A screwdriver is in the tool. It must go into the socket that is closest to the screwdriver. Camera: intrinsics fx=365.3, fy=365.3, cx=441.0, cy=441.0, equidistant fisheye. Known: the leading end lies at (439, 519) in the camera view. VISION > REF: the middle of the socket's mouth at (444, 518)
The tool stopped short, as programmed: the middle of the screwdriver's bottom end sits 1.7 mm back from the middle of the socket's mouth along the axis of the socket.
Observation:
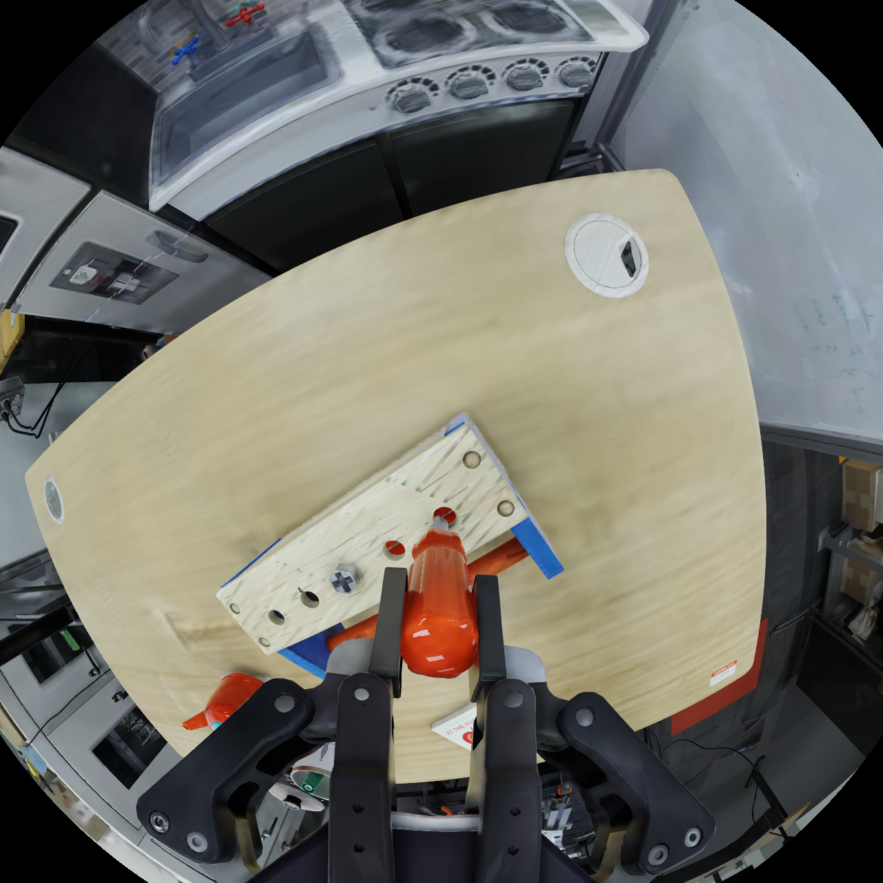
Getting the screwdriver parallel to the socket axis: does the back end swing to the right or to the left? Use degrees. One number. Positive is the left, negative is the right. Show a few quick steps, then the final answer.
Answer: Leading end at (439, 519)
50 mm back along its center line: (439, 548)
If it were straight, that would be at (432, 554)
The difference has a component of 5.9 px to the right
At about 2.06 px/mm, that's 5.9 / 2.06 = 2.9 mm
Its back end leans asin(2.9 / 50) = 3° that way, so its leading end points to the left
=> 3
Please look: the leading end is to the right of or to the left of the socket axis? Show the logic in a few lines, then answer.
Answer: Leading end at (439, 519), socket at (444, 518)
Gap along the axis ≈ 1.7 mm
Pushed straight in, it lands at (439, 518)
Its miss has a component of 4.9 px to the left
Scale that way ≈ 1.61 px/mm
Offset = 4.9 / 1.61 = 3.0 mm
=> Left
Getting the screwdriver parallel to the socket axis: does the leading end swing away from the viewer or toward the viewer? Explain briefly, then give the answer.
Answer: If it were straight, the screwdriver would be seen about 21° from end-on
It's seen about 16° from end-on
Its back end leans 21 - 16 = 5° toward the viewer, so its leading end points away from the viewer
=> Toward
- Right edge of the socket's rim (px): (456, 519)
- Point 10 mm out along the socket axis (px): (443, 523)
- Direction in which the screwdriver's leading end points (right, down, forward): [-0.01, -0.07, 1.00]
